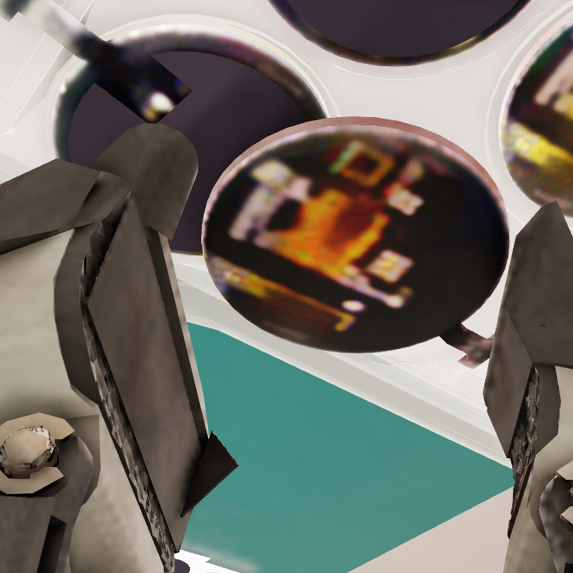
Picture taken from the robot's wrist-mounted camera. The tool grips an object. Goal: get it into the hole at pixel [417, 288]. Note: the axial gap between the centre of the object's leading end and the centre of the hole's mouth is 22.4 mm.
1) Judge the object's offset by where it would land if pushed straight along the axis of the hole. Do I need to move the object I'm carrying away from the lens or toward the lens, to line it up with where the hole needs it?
I need to move it away from the lens.
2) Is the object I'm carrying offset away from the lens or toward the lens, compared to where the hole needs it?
It's offset toward the lens.
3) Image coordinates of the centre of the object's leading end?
(355, 243)
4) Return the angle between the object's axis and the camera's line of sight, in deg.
43°
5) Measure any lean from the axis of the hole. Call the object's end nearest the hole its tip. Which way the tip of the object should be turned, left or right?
It should be turned to the left.
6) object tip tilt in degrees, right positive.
5
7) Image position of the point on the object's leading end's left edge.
(208, 256)
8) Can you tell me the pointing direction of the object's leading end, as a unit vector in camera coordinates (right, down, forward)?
[0.01, -0.80, 0.61]
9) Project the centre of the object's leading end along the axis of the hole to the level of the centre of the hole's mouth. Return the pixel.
(346, 150)
